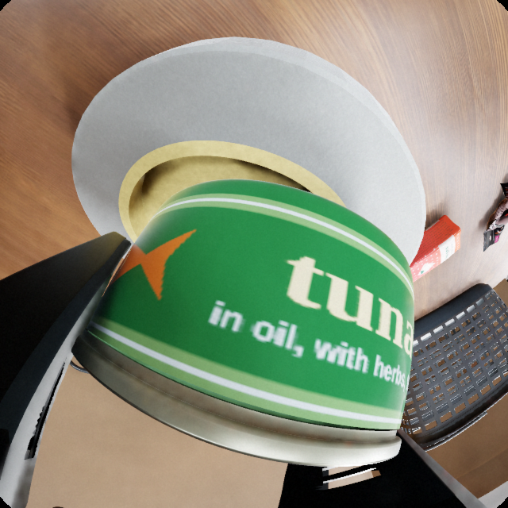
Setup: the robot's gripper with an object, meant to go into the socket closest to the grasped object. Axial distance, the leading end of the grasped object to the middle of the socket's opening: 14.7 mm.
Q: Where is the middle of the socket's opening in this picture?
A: (227, 249)

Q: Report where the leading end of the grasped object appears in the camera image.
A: (272, 282)

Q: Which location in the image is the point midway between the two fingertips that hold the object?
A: (237, 337)

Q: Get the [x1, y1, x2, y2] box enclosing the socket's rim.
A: [129, 155, 341, 298]

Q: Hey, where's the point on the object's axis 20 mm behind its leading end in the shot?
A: (250, 350)

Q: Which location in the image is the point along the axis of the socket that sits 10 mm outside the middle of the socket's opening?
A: (220, 273)

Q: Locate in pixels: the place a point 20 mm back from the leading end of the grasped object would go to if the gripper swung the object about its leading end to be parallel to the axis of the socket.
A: (258, 352)

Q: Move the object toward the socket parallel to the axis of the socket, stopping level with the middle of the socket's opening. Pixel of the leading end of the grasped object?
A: (279, 240)

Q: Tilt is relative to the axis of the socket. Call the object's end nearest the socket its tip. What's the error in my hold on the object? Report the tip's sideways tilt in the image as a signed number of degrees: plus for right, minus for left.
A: 6°

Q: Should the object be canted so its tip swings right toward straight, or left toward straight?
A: Left

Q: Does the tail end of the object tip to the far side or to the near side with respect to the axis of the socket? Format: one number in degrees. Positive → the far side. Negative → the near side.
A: 1

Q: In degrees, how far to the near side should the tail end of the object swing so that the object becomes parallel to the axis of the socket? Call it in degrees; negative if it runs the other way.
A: 1

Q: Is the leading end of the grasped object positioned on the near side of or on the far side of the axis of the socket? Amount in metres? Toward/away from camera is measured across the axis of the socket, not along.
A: 0.012 m to the near side

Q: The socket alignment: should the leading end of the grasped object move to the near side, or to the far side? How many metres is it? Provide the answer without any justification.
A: 0.012 m to the far side

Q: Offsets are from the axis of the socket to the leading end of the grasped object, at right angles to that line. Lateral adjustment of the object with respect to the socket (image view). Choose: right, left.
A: Left

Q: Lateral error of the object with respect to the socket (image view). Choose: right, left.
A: Right

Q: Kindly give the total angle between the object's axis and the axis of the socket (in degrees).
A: 6
